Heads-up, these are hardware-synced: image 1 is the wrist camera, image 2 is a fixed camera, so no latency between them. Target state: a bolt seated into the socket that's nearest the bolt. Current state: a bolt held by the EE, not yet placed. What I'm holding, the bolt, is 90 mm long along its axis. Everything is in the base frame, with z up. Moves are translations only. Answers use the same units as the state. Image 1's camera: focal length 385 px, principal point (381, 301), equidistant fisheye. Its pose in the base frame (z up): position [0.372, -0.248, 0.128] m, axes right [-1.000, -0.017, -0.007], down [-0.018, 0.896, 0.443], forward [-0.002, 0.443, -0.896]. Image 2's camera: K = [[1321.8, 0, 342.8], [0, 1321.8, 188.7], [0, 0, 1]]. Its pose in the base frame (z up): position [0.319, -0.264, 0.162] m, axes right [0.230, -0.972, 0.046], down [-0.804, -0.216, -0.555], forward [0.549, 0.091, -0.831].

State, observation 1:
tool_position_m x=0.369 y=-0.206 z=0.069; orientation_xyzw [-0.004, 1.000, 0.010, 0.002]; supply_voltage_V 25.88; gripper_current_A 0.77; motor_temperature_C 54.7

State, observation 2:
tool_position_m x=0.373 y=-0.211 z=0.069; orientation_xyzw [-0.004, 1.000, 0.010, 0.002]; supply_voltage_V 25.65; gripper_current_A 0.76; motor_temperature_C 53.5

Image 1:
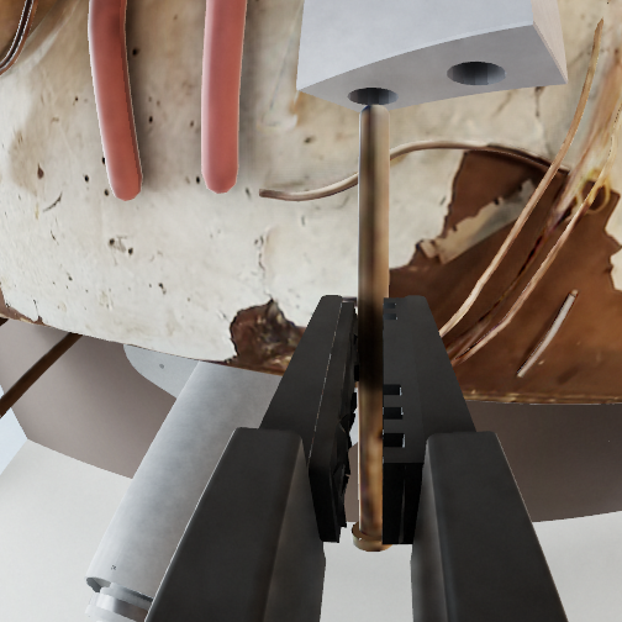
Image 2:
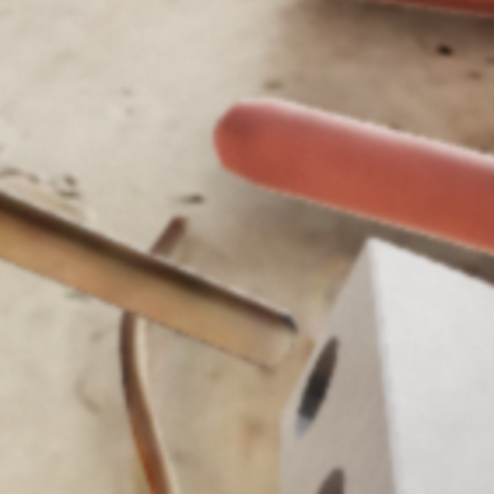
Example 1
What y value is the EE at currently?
-0.211 m
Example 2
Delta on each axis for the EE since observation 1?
x=0.004 y=-0.005 z=0.000
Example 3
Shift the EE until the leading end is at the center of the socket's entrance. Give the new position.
x=0.374 y=-0.214 z=0.060
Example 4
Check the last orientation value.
[-0.004, 1.000, 0.010, 0.002]
